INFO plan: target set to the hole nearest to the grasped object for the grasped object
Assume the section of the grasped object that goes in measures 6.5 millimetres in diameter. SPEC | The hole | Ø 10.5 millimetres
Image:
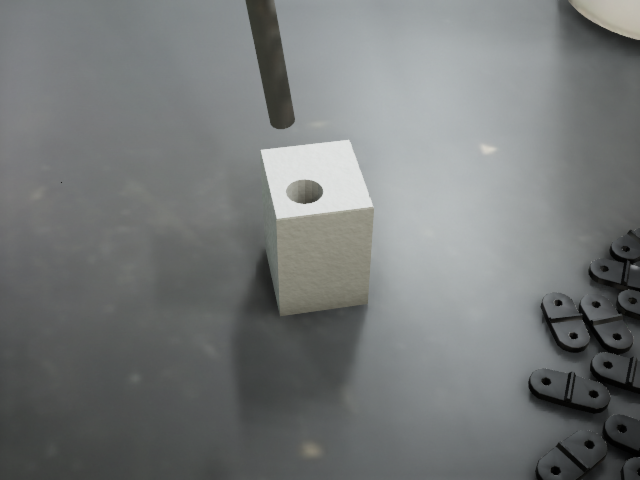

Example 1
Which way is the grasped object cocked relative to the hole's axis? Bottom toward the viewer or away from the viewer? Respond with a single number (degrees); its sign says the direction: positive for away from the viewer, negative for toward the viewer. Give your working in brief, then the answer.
If it were straight, the grasped object would be seen about 54° from end-on
It's seen about 51° from end-on
Its top leans 54 - 51 = 3° toward the viewer, so its bottom points away from the viewer
So: +3
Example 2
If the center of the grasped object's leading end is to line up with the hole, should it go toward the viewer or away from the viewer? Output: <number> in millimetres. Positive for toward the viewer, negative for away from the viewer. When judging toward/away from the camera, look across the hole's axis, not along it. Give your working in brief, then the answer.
Bottom at (282, 122), hole at (304, 191)
Gap along the axis ≈ 26.8 mm
Pushed straight in, it lands at (285, 200)
Its miss has a component of 8.2 px toward the viewer
Scale that way ≈ 2.32 px/mm
Offset = 8.2 / 2.32 = 3.5 mm
So: -3.5
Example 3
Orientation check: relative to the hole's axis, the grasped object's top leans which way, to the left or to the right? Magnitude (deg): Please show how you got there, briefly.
Bottom at (282, 122)
30 mm back along its center line: (264, 24)
If it were straight, that would be at (280, 19)
The difference has a component of 15.6 px to the left
At about 4.25 px/mm, that's 15.6 / 4.25 = 3.7 mm
Its top leans asin(3.7 / 30) = 7° that way, so its bottom points to the right
So: Left, 7 degrees
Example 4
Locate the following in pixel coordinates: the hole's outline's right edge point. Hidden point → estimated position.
(323, 191)
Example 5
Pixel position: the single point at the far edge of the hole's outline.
(304, 179)
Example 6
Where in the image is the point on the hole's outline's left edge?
(285, 191)
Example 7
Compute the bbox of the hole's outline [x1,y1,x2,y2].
[285, 179, 323, 204]
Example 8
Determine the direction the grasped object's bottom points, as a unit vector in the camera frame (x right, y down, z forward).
[0.11, 0.67, 0.73]
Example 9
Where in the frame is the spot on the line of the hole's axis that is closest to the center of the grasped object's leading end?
(304, 114)
